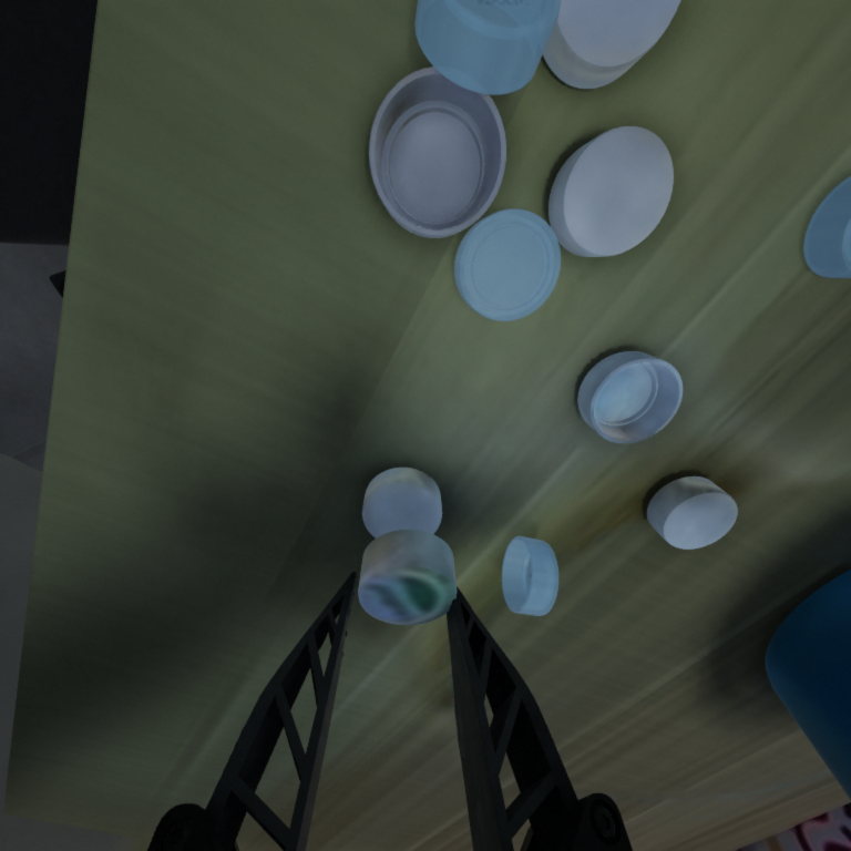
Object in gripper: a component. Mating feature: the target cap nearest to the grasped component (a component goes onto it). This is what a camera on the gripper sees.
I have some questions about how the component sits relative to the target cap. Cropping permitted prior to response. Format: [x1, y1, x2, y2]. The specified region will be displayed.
[320, 430, 500, 610]
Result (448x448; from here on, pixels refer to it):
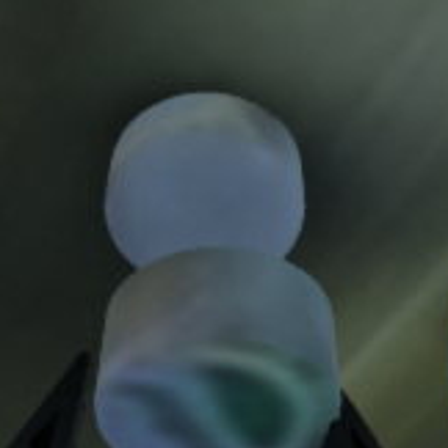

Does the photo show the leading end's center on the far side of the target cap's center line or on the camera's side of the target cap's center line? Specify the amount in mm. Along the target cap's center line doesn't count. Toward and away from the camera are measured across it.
0.2 mm to the far side

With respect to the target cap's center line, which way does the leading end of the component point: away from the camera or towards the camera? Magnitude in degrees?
6° towards

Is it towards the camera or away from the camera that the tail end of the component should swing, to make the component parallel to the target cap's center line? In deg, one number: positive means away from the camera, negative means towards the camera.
-6

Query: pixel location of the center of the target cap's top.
(204, 216)

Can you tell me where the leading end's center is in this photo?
(219, 324)

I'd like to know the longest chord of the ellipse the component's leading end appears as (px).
226

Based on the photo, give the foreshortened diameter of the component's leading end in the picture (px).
148

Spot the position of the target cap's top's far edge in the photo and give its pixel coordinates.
(202, 292)

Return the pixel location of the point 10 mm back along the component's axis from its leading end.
(218, 385)

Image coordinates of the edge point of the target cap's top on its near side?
(206, 133)

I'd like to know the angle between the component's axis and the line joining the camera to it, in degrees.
52

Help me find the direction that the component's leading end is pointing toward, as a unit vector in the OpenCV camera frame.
[-0.03, -0.51, 0.86]

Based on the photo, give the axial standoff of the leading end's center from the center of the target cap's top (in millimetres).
23.4

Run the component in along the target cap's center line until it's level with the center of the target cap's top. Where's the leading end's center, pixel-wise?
(221, 218)

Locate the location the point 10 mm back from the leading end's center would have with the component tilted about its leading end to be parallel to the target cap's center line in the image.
(218, 380)
